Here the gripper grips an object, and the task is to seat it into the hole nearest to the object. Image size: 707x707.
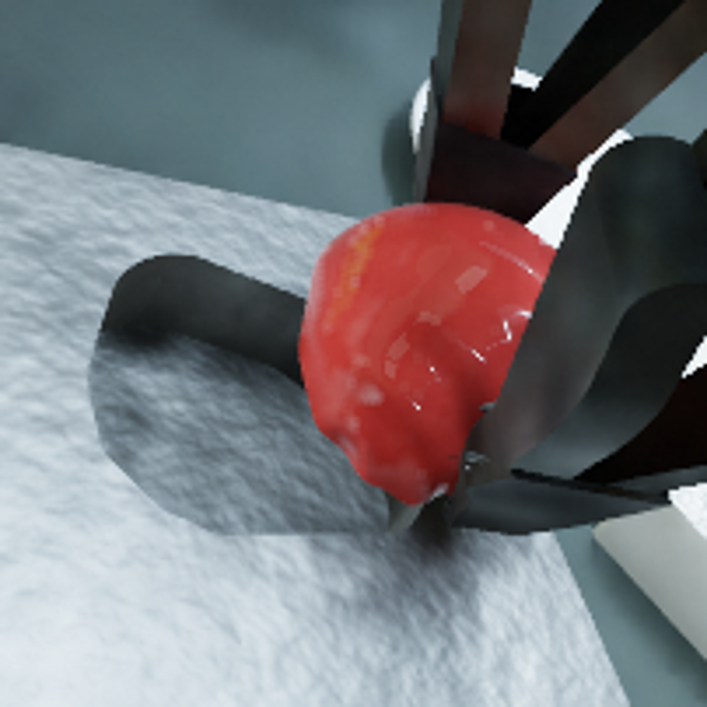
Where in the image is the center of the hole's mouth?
(271, 405)
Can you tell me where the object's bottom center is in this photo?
(438, 389)
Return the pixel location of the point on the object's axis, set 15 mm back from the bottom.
(497, 337)
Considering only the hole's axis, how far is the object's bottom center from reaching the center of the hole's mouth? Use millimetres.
8 mm
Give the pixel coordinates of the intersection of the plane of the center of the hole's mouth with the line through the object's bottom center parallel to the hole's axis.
(412, 420)
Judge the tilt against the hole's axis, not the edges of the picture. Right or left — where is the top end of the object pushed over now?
It is pushed over to the right.
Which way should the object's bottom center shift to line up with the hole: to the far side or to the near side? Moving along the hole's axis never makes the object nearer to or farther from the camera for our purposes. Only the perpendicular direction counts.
Near side
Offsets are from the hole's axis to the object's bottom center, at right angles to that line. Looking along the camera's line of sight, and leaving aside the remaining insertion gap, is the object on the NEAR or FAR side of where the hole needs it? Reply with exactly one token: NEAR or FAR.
FAR
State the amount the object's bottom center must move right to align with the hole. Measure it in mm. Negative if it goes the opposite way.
-18
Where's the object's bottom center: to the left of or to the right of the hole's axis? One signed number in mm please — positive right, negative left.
18
